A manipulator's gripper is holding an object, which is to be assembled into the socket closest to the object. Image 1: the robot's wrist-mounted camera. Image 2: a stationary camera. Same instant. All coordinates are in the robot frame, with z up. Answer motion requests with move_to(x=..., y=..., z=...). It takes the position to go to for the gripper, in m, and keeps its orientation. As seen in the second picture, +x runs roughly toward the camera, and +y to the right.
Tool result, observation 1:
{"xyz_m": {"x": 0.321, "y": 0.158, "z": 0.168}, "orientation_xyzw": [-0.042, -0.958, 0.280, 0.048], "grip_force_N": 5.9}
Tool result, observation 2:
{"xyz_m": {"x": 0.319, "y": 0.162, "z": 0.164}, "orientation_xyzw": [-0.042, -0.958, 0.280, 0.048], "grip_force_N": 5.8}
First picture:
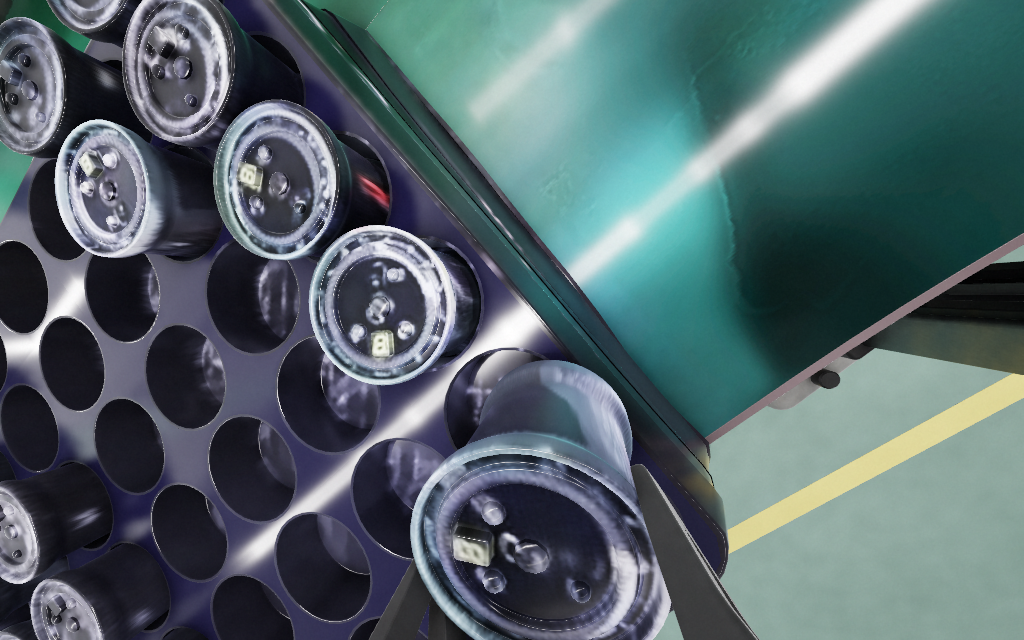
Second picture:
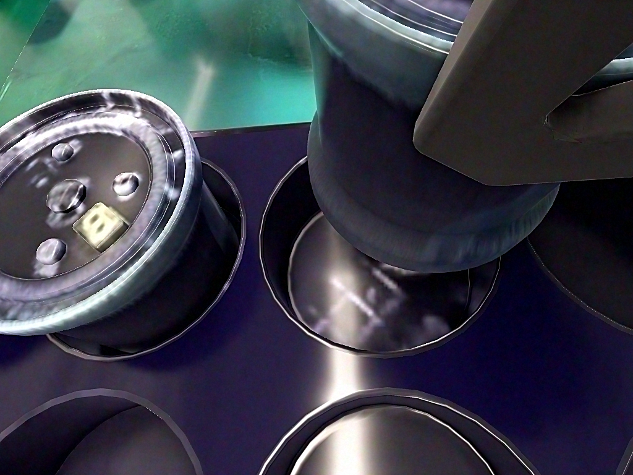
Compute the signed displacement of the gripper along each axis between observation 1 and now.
{"x": -0.002, "y": 0.004, "z": -0.004}
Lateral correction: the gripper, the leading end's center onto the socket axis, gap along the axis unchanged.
move_to(x=0.339, y=0.148, z=0.164)
